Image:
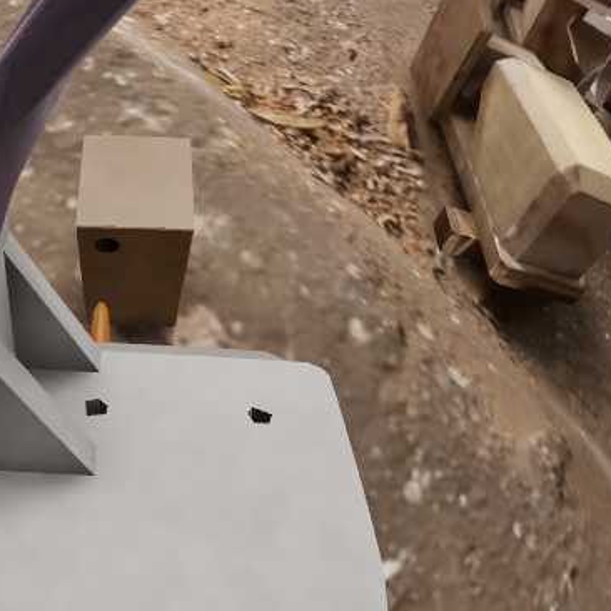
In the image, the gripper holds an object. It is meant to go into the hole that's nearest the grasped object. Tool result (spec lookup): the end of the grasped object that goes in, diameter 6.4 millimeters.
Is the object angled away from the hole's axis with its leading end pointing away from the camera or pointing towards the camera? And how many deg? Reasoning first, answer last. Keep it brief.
If it were straight, the object would be seen about 62° from end-on
It's seen about 55° from end-on
Its tail end leans 62 - 55 = 7° towards the camera, so its leading end points away from the camera
So: away, 7 degrees

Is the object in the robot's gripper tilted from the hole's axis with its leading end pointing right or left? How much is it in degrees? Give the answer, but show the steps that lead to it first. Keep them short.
Leading end at [101, 304]
10 mm back along its center line: [100, 330]
If it were straight, that would be at [100, 332]
The difference has a component of 0.3 px right
At about 3.21 px/mm, that's 0.3 / 3.21 = 0.1 mm
Its tail end leans asin(0.1 / 10) = 1° that way, so its leading end points left
So: left, 1 degree

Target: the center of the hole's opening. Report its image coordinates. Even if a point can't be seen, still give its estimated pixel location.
[106, 245]

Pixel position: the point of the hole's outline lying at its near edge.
[107, 238]

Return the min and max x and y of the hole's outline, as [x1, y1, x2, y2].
[94, 238, 119, 252]

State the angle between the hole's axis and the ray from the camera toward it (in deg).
56 degrees

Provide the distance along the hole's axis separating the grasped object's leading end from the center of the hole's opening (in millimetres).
21.2 mm

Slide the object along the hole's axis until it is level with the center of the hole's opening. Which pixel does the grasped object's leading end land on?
[104, 249]
